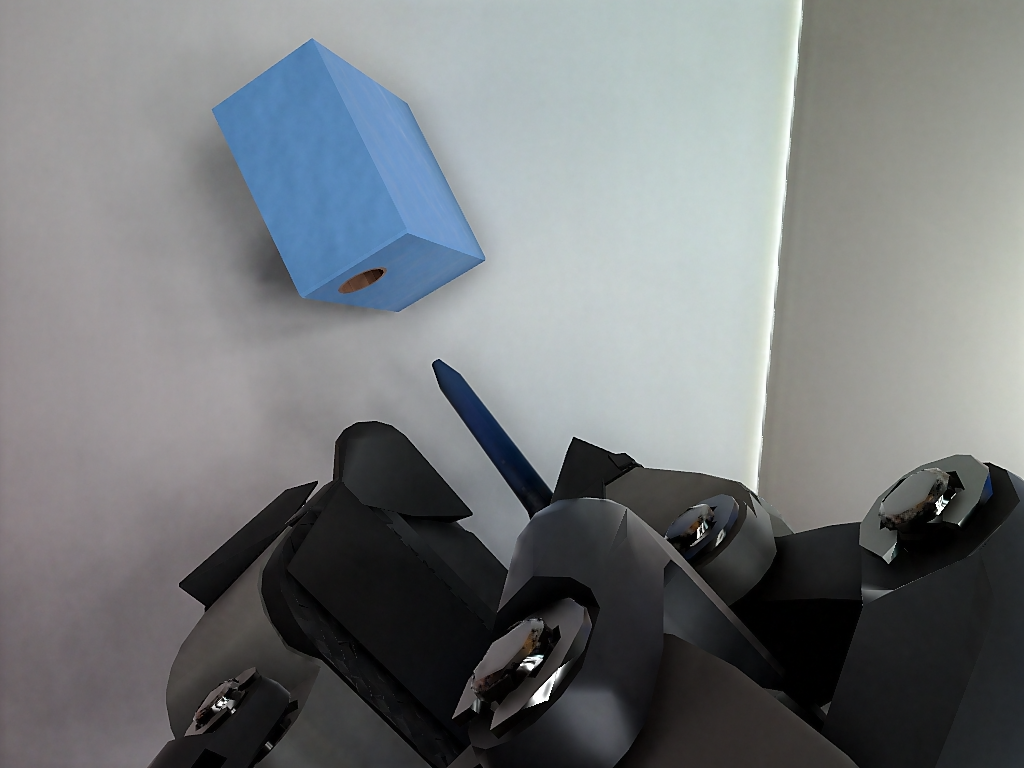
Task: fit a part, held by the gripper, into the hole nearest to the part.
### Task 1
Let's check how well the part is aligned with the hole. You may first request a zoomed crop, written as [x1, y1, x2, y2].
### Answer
[190, 170, 630, 610]
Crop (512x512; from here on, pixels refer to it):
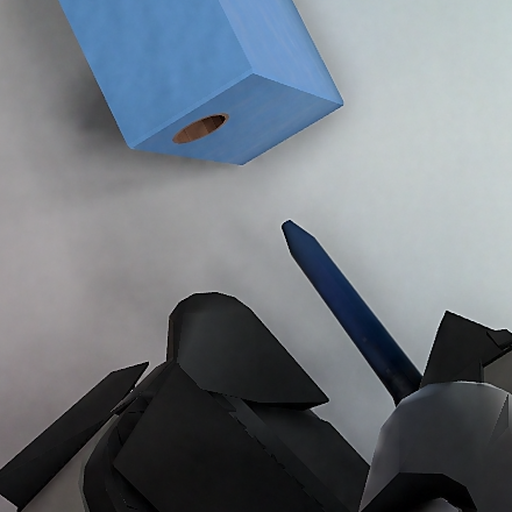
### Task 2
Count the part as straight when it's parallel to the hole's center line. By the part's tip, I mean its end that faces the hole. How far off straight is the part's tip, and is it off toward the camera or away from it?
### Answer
10.5°, away from the camera
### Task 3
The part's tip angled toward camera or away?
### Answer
away
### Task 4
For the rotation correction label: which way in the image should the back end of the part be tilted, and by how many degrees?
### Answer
Left, 9.8°
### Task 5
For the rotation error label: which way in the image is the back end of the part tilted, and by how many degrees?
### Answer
Right, 9.8°
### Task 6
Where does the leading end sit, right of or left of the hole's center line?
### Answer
right
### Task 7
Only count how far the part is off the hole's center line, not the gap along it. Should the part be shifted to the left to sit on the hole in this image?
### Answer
Yes
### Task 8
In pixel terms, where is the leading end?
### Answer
(286,223)
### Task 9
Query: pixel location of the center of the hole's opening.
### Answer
(201,128)
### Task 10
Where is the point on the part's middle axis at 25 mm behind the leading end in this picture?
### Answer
(398,373)
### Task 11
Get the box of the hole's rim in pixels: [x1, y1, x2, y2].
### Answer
[176, 115, 225, 141]
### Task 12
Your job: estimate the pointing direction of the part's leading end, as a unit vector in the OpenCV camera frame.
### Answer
[-0.59, -0.76, 0.29]
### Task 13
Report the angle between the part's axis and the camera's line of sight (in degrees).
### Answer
69.6°
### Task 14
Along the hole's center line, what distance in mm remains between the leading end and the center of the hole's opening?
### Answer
17 mm
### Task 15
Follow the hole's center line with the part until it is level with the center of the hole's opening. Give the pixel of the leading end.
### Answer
(231,113)
